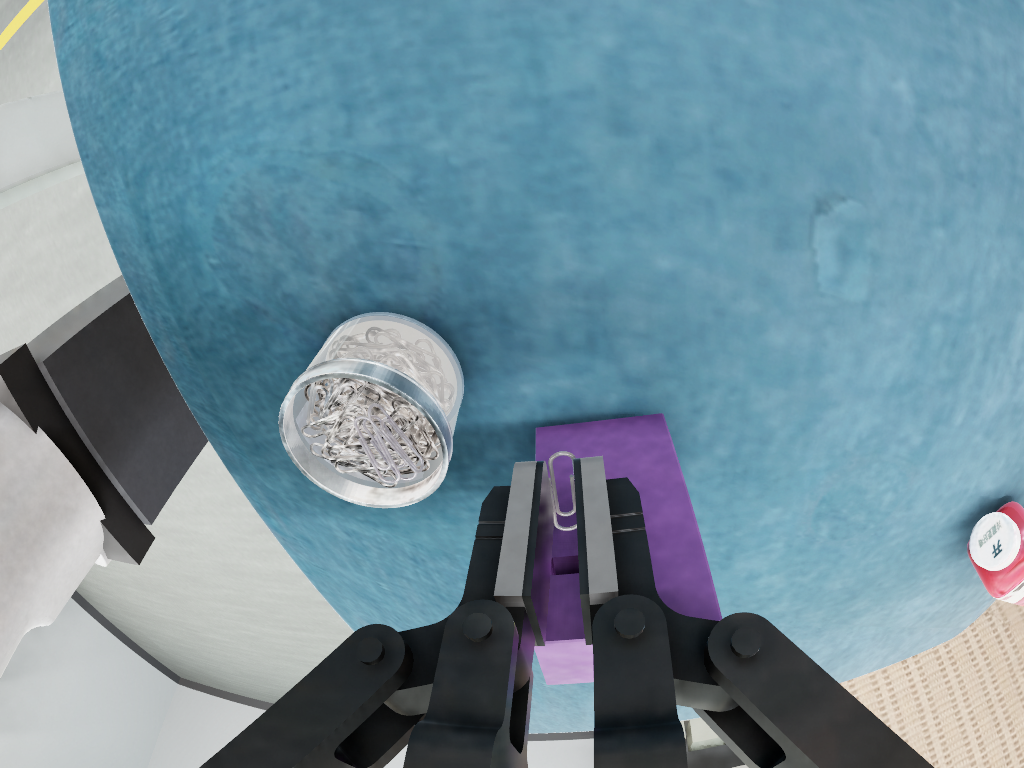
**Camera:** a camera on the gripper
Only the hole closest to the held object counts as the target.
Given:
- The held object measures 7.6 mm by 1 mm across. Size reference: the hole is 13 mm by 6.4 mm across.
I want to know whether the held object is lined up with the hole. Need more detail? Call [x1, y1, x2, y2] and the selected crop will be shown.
[490, 480, 660, 650]
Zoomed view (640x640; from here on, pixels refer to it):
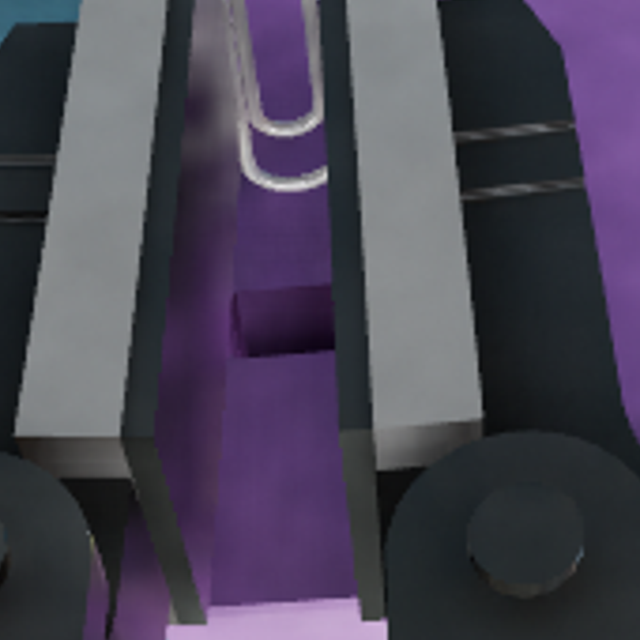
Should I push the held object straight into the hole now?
Not yet. Twist the held object 3 degrees clockwise, as seen from its back end. Then guide it straight in.
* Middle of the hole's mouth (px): (308, 318)
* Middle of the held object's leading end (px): (298, 187)
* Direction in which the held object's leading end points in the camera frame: [0.16, 0.82, 0.55]
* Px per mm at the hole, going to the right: 12.9
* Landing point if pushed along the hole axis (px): (315, 311)
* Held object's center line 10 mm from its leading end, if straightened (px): (285, 98)
